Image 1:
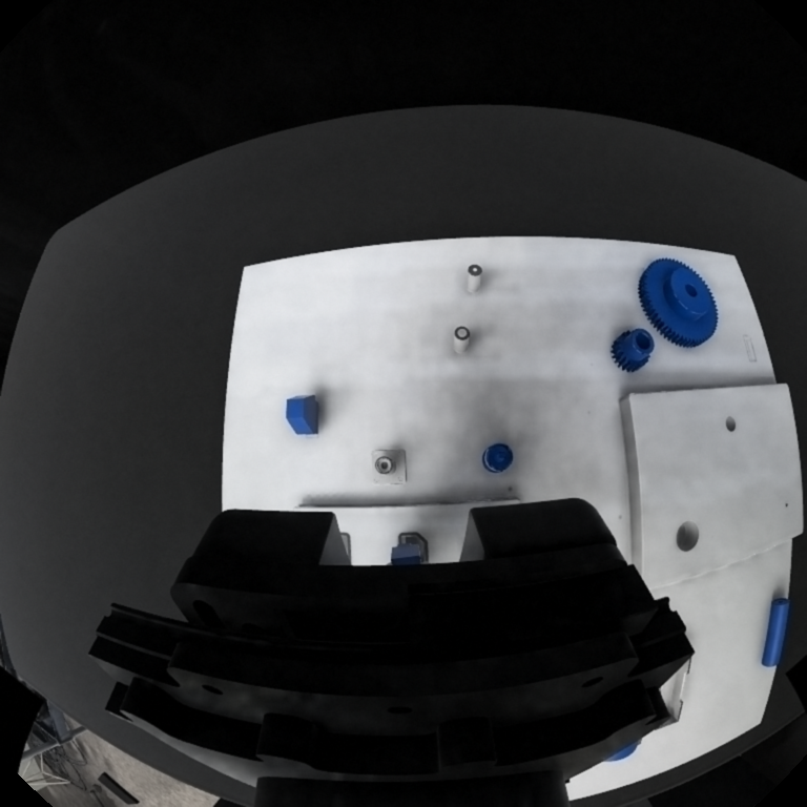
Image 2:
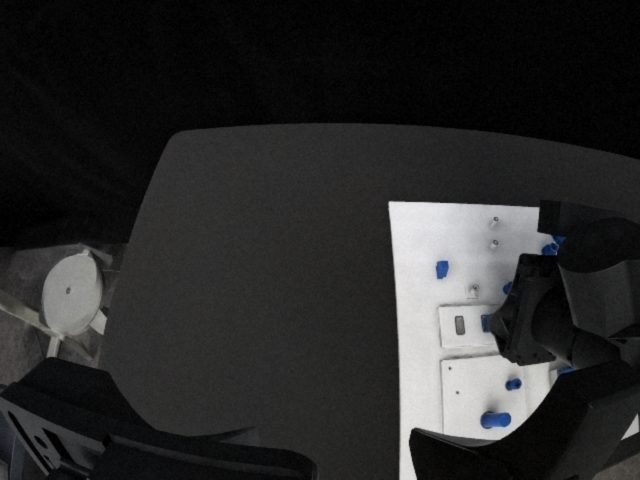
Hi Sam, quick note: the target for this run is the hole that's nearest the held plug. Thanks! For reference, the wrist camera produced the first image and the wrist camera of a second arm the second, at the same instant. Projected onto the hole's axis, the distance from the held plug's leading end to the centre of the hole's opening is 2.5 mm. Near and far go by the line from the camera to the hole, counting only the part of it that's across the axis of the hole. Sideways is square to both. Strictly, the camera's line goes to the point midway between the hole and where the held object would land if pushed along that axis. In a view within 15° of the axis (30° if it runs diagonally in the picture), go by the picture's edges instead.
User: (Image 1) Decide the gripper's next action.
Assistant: Tilt the held plug's rear end 6 deg left and 10 deg up in the image, pivoting on its leading end. Shift the held plug 2.1 mm right and 1.5 mm up in the image. Then guide it straight in.
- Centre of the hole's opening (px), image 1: (412,555)
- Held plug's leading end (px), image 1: (408,558)
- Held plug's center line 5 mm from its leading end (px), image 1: (408,562)
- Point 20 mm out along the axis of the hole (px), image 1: (409,562)
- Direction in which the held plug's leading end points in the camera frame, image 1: [0.00, 0.07, 1.00]
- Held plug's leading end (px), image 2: (486,324)
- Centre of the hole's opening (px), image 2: (486,323)
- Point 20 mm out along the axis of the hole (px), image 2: (493,318)
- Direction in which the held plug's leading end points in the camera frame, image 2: [-0.05, 0.34, 0.94]
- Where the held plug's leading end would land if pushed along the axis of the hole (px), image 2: (485,324)
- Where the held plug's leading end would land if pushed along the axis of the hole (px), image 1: (408,558)
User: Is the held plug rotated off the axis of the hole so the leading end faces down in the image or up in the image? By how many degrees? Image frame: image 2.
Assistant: Hard to tell from this view: probably between 18 deg up and 18 deg down. A closer look or another angle would help.
